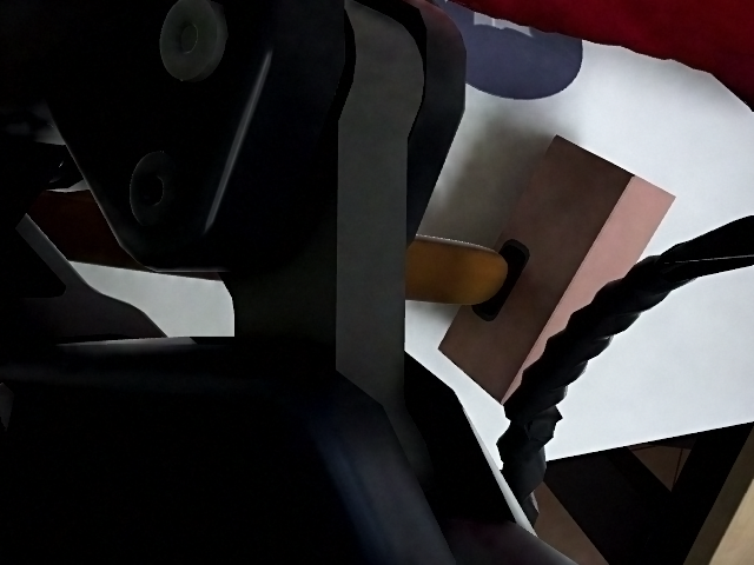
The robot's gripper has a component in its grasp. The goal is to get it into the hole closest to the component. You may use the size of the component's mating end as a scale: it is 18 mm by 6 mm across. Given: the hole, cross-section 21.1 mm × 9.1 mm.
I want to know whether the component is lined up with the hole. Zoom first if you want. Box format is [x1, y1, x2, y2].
[340, 170, 540, 370]
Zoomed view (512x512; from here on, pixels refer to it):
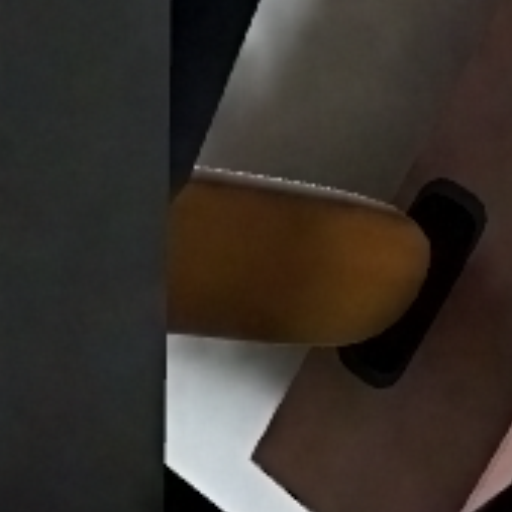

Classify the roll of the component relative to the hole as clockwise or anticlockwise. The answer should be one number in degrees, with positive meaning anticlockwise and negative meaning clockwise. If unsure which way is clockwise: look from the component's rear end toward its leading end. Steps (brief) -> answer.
Across its leading end, its midline runs from (387, 319) to (429, 247)
Matched to the hole, that would run from (389, 320) to (427, 245)
So it's rolled about 5° clockwise
Answer: -5

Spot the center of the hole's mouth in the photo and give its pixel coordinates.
(410, 283)

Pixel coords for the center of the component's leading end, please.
(408, 283)

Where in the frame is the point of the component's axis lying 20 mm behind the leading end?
(291, 265)

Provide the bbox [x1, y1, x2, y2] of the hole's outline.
[348, 193, 474, 373]

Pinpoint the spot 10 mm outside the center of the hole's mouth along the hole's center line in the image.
(354, 267)

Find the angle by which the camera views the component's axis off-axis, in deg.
38°

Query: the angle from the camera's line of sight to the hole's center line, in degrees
38°

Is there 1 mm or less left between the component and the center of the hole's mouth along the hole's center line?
Yes

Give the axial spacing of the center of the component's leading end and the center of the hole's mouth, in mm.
0.0 mm

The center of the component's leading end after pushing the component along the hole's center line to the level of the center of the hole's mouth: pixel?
(408, 283)
